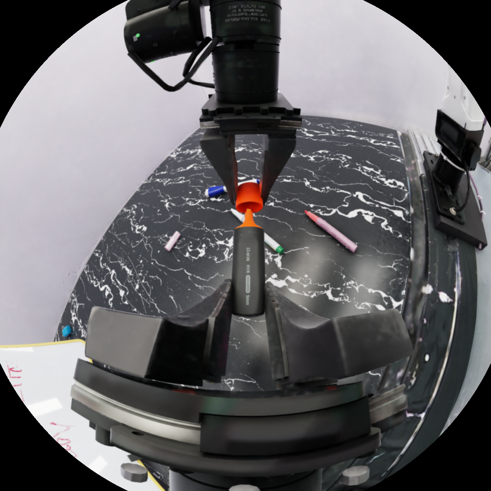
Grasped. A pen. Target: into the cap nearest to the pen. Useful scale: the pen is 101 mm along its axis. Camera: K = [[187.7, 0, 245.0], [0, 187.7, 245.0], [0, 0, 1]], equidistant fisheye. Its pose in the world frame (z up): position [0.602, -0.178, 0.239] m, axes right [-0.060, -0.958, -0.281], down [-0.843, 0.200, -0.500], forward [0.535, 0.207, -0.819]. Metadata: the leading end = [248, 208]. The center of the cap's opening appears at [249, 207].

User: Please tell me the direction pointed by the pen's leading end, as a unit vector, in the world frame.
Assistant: [1.00, -0.09, 0.03]

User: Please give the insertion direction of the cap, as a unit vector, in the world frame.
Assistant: [1.00, -0.06, -0.04]

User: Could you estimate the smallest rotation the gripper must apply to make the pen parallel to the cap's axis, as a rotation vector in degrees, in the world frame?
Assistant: [0, 4, 2]

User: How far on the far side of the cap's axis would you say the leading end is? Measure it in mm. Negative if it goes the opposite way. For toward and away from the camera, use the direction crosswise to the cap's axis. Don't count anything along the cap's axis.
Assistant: 0.1

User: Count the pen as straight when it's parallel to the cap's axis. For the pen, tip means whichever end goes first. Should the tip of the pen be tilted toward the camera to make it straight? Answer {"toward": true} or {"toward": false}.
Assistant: {"toward": false}

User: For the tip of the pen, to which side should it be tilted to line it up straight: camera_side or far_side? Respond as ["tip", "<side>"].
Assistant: ["tip", "far_side"]

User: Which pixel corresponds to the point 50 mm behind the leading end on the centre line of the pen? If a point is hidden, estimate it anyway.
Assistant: [248, 254]

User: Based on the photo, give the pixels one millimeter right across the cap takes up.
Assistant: 1.0

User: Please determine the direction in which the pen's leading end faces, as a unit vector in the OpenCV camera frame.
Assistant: [0.02, -0.87, 0.49]

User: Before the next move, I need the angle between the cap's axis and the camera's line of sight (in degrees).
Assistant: 45°

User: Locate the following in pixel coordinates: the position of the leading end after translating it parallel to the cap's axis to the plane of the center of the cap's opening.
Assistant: [248, 207]
